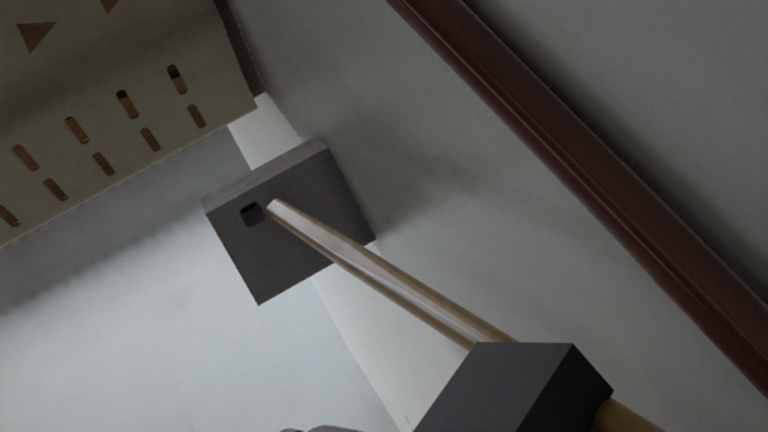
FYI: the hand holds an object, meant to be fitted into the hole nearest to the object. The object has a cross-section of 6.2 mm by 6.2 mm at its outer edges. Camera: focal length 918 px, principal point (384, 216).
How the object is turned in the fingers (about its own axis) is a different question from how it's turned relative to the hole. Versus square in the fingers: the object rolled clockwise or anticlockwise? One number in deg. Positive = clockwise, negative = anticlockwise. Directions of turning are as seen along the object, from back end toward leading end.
-2
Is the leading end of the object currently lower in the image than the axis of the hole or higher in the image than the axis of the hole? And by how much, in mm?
6.0 mm higher
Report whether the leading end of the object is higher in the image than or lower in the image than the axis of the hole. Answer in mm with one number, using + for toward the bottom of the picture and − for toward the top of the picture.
-6.0
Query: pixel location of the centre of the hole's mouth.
(252, 214)
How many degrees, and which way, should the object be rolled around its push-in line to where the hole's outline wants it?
16° clockwise.
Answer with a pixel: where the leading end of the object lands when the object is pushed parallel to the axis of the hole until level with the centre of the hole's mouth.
(267, 197)
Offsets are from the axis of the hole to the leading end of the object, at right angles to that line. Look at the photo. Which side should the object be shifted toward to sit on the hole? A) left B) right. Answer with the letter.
A
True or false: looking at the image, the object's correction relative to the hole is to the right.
False
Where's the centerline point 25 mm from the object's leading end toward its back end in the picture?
(291, 218)
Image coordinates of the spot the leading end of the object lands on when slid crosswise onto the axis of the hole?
(260, 228)
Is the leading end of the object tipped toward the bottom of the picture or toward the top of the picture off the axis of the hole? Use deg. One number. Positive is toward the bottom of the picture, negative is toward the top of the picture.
+3
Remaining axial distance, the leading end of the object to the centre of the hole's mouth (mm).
Hard to tell from nearly end-on: probably 9 to 43 mm. A side view would settle it.
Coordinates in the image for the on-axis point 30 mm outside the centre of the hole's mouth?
(262, 230)
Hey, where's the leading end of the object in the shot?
(276, 209)
